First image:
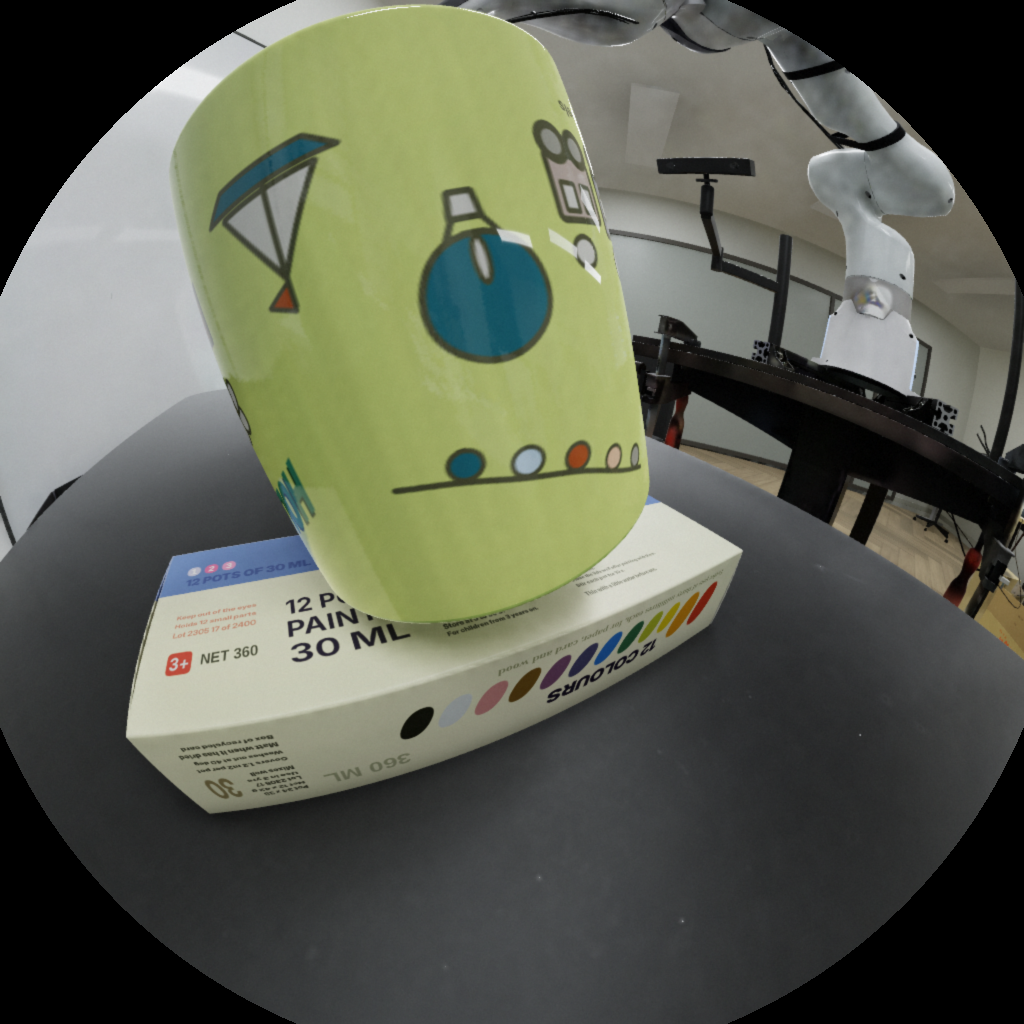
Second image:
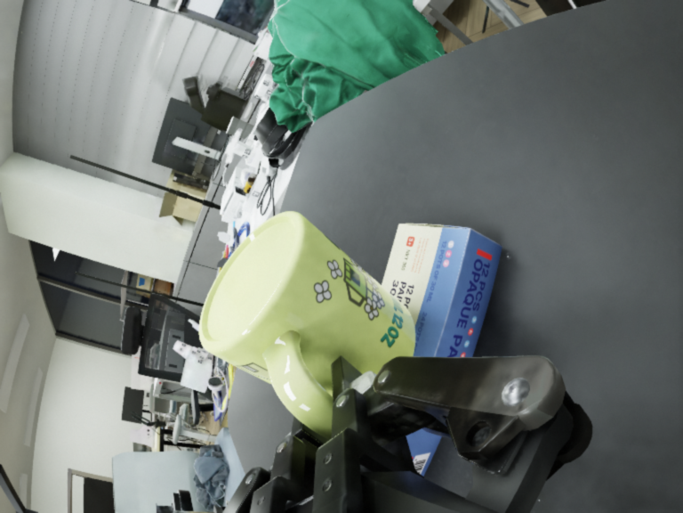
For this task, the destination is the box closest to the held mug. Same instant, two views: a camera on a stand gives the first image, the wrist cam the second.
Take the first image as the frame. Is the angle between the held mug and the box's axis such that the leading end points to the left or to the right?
Right
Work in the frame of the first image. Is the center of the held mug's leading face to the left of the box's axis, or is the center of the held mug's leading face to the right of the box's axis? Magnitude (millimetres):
Left, 2.3 mm
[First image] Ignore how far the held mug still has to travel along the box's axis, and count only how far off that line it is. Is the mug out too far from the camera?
No
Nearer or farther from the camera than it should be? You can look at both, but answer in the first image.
nearer
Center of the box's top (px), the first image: (481, 561)
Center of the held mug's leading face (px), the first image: (477, 495)
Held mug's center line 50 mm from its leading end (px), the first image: (414, 301)
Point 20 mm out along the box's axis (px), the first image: (485, 501)
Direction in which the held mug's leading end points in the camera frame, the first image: [0.24, 0.82, 0.52]
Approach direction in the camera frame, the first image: [-0.10, 0.89, 0.44]
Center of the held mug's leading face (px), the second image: (359, 352)
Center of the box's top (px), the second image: (389, 364)
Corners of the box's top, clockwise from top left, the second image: (398, 221), (471, 225), (372, 507), (326, 453)
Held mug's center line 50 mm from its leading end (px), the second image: (306, 318)
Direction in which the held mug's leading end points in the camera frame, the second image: [0.64, 0.56, 0.52]
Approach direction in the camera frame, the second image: [0.83, 0.26, 0.50]
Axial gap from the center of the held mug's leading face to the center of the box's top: 24.8 mm
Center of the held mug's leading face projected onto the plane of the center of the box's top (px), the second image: (387, 355)
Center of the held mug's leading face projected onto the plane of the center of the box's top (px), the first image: (472, 574)
